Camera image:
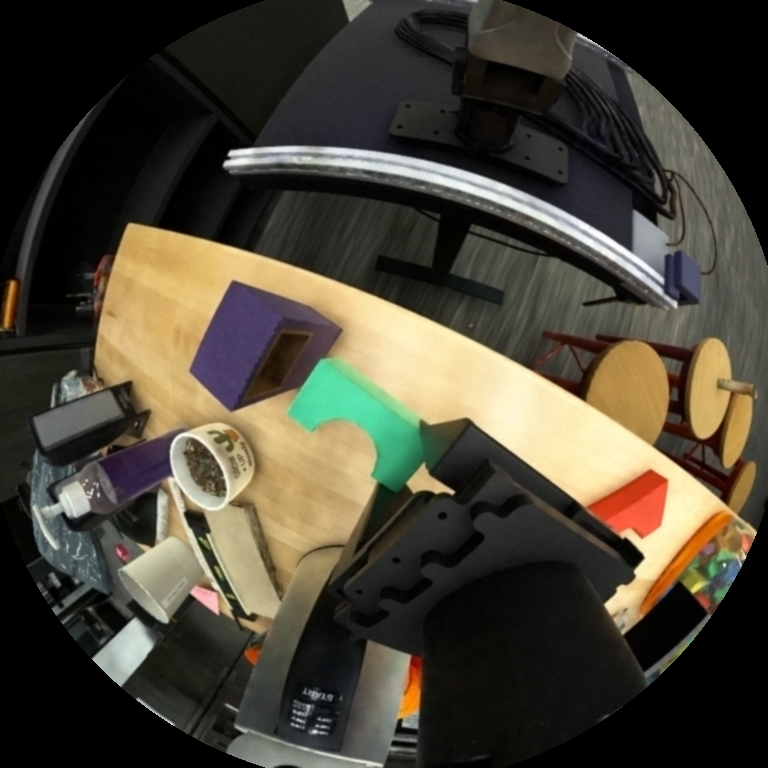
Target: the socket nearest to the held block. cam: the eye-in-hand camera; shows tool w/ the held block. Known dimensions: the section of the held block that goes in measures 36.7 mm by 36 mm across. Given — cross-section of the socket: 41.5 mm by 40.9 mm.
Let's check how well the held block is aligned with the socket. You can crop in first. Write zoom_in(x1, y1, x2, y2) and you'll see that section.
zoom_in(240, 250, 490, 500)
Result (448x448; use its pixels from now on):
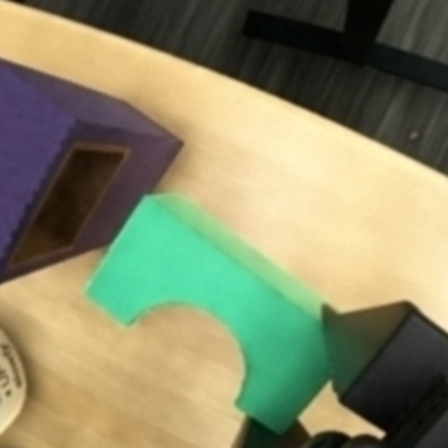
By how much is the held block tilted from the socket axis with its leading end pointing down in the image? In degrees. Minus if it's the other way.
-0.2
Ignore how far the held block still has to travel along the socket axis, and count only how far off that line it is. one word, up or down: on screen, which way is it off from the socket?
up
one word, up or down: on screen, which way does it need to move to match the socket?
down
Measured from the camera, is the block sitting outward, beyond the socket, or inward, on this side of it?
Outward
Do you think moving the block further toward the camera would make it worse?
No
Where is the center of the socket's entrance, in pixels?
x=71, y=204
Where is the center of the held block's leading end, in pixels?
x=133, y=238
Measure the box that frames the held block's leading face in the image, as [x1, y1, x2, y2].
[82, 192, 178, 293]
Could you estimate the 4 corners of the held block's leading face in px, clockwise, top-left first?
x=144, y=193, x=178, y=192, x=124, y=273, x=82, y=293
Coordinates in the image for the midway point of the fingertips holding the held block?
x=306, y=356
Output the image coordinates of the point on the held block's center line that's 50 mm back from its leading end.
x=256, y=330
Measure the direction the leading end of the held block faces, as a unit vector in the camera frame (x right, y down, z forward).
[-0.81, -0.59, 0.02]
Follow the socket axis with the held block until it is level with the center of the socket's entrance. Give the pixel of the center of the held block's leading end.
x=80, y=198
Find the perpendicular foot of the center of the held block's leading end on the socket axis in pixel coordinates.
x=125, y=245
